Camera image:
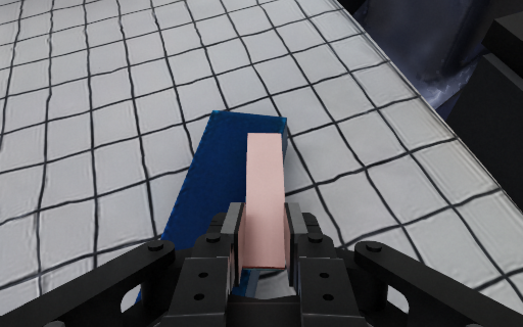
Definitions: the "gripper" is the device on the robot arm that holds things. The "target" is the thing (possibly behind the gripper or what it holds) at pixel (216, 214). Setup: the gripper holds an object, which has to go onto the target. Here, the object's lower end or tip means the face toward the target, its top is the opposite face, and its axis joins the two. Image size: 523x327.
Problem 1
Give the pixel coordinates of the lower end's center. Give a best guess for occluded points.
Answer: [264, 197]
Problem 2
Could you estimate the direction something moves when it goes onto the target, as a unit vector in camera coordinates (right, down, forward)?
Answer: [0.08, 0.56, 0.82]
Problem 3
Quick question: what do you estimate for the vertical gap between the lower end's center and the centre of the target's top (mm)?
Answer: 15.1 mm
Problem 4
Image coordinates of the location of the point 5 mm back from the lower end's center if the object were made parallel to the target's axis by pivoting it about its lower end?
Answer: [263, 193]
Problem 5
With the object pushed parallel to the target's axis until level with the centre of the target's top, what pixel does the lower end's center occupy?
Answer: [266, 210]
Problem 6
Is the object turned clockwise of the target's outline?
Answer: No.
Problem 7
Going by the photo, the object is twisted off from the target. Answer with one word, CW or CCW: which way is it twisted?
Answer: CCW
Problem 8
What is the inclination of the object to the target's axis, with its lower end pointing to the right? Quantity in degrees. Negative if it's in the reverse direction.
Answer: -1
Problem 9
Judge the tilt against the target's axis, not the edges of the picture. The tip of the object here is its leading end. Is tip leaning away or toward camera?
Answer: away
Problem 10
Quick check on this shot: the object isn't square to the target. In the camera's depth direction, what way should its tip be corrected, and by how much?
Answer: Toward the camera, 8°
